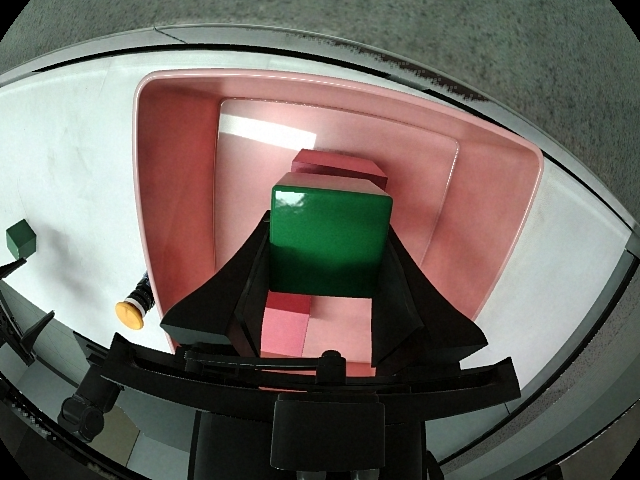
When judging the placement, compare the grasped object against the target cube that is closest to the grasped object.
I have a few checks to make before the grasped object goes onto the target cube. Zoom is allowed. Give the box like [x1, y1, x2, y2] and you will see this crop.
[220, 110, 430, 320]
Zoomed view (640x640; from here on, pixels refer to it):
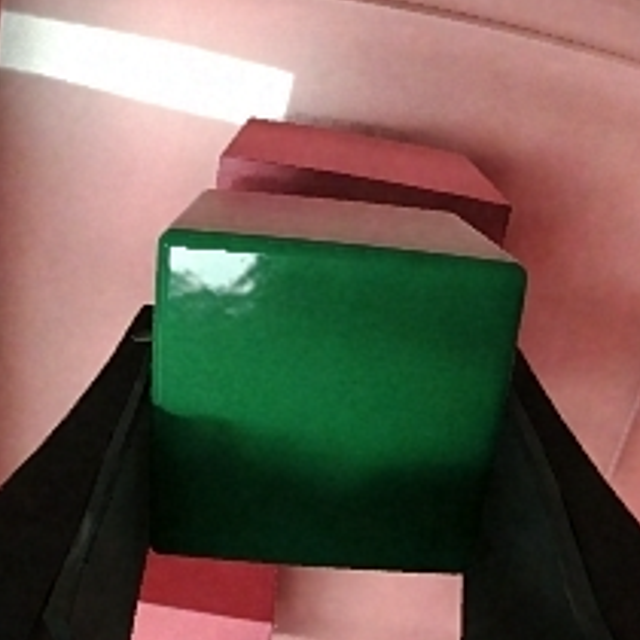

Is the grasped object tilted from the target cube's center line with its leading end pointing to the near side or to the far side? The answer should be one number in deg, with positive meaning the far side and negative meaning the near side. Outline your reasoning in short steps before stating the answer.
If it were straight, the grasped object would be seen about 22° from end-on
It's seen about 16° from end-on
Its tail end leans 22 - 16 = 6° to the near side, so its leading end points to the far side
Answer: +6

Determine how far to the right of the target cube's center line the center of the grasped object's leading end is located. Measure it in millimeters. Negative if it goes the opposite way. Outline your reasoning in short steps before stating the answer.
Leading end at (317, 322), target cube at (342, 315)
Gap along the axis ≈ 12.1 mm
Pushed straight on, it lands at (318, 301)
Its miss has a component of 23.9 px left
Scale that way ≈ 4.81 px/mm
Offset = 23.9 / 4.81 = 5.0 mm
Answer: -5.0

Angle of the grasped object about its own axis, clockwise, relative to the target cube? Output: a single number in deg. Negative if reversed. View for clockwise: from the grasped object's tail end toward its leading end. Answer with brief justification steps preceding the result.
Across its leading end, its midline runs from (192, 312) to (440, 334)
Matched to the target cube, that would run from (193, 304) to (439, 341)
So it's rolled about 4° counterclockwise
Answer: -4

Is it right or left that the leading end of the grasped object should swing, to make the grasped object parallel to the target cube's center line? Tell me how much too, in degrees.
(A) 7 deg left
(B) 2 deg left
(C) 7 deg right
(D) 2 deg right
D

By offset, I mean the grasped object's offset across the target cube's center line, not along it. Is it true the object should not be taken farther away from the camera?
No

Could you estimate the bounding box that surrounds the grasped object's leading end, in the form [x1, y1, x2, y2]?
[187, 187, 458, 445]

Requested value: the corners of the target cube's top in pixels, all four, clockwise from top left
(217, 152), (514, 204), (447, 456), (186, 417)

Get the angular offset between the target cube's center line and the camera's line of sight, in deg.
21 deg

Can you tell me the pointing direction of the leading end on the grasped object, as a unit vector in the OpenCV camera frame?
[-0.02, -0.36, 0.93]

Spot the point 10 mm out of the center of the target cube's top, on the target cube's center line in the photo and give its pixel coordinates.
(343, 333)
